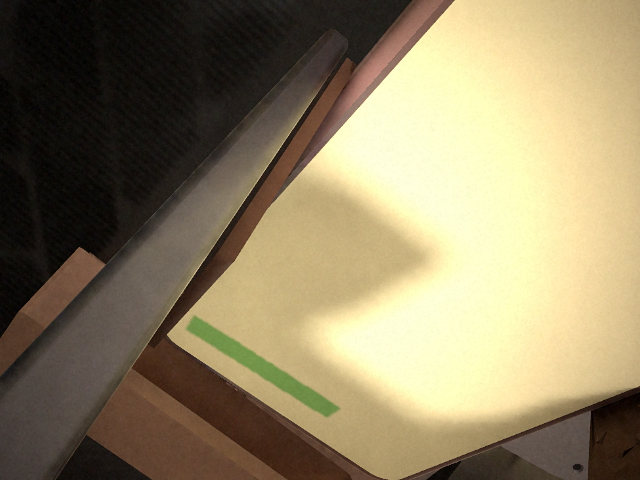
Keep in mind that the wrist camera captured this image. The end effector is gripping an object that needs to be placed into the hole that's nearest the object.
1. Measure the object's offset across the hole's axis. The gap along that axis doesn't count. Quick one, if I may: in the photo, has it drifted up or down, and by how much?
Down, 4 mm
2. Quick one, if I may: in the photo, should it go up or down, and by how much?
Up, 4 mm
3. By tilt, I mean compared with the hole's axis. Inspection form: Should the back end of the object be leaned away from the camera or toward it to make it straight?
The back end should be leaned 8° away from the camera.
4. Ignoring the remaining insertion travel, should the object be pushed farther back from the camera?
No.
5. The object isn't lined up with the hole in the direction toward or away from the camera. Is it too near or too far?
Too far
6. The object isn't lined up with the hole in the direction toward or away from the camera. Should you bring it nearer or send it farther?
Nearer
